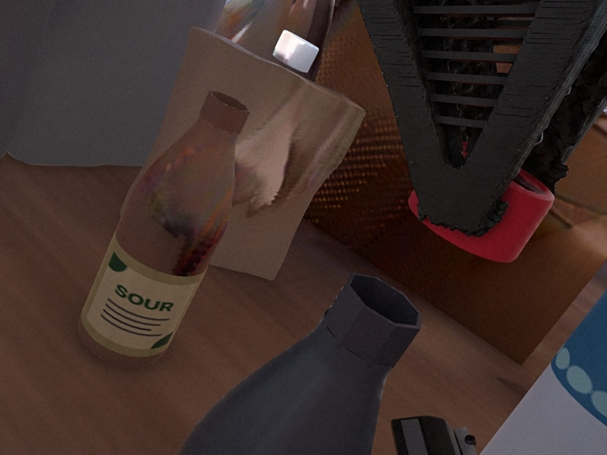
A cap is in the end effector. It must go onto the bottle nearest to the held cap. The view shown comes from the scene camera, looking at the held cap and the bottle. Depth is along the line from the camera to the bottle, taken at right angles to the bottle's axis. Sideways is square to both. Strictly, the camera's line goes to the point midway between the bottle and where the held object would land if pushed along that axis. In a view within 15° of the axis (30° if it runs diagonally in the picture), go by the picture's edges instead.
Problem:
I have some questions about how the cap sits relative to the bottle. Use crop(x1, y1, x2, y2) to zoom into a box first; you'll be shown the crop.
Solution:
crop(297, 80, 607, 390)
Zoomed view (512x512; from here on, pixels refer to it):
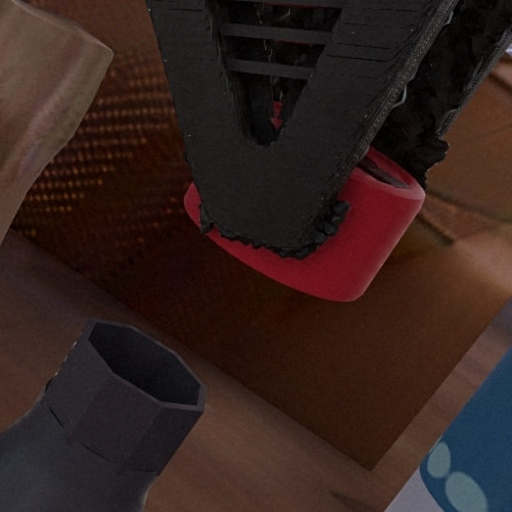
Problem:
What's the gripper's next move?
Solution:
Swing the cap's rear end 2 degrees right and 4 degrees farther from the camera, pivoting on its leading end. Shift the cap 7 mm left and 3 mm farther from the camera. Then guide it straight on.
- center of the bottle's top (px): (145, 362)
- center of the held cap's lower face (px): (270, 244)
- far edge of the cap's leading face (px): (283, 221)
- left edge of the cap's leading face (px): (184, 195)
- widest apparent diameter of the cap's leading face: 203 px
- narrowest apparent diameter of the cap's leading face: 57 px
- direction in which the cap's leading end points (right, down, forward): [-0.39, 0.83, 0.41]
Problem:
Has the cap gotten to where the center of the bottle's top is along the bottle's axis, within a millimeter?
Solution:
no
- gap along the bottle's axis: 31 mm
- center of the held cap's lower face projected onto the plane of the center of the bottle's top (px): (173, 388)
